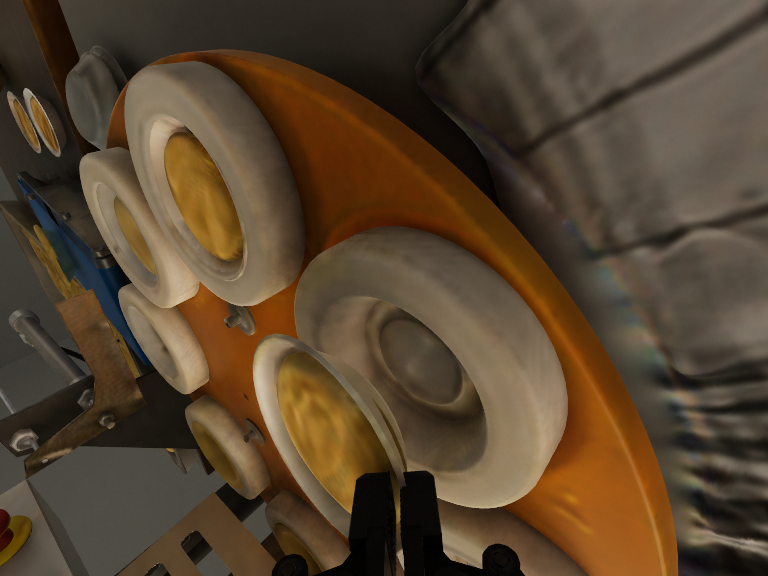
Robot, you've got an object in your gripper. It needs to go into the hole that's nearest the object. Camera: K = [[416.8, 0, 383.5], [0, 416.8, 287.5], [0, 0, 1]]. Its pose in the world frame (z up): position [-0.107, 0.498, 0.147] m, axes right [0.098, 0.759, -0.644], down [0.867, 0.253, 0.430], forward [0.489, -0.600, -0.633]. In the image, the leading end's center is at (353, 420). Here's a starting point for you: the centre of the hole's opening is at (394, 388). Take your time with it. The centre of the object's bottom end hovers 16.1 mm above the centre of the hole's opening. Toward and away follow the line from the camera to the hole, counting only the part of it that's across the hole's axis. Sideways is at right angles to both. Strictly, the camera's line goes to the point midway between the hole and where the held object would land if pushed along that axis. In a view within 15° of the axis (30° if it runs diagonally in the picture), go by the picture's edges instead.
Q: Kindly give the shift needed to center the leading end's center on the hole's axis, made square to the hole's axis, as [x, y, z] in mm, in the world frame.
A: [-4.1, 4.8, 0.0]
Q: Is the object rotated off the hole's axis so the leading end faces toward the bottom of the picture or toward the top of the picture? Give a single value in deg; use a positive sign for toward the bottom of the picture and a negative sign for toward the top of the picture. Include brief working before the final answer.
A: Leading end at (353, 420)
10 mm back along its center line: (330, 437)
If it were straight, that would be at (332, 439)
The difference has a component of 2.9 px toward the top of the picture
At about 3.22 px/mm, that's 2.9 / 3.22 = 0.9 mm
Its tail end leans asin(0.9 / 10) = 5° that way, so its leading end points toward the bottom of the picture
Answer: 5
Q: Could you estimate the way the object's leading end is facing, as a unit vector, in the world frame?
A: [0.07, 0.06, -1.00]
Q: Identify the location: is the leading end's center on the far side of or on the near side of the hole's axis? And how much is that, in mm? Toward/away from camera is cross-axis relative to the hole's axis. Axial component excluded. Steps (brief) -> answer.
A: Leading end at (353, 420), hole at (394, 388)
Gap along the axis ≈ 16.1 mm
Pushed straight in, it lands at (384, 391)
Its miss has a component of 9.3 px to the far side
Scale that way ≈ 1.51 px/mm
Offset = 9.3 / 1.51 = 6.2 mm
Answer: Far side, 6.2 mm
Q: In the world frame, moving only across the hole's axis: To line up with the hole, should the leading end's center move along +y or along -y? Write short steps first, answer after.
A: Move toward the bottom of the picture ≈ 1.3 mm, along [0.60, 0.80, 0.00]
Move to the far side ≈ -6.2 mm, along [0.80, -0.60, 0.00]
y: 1.3 × 0.8 + -6.2 × -0.6 = 4.8 mm
Answer: +y
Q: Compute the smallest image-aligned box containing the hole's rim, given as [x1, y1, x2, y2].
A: [324, 297, 486, 472]
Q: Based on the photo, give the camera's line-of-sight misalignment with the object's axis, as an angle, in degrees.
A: 63°
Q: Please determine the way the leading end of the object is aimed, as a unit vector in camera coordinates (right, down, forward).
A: [0.69, -0.35, 0.63]
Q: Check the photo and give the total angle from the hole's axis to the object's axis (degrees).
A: 5°
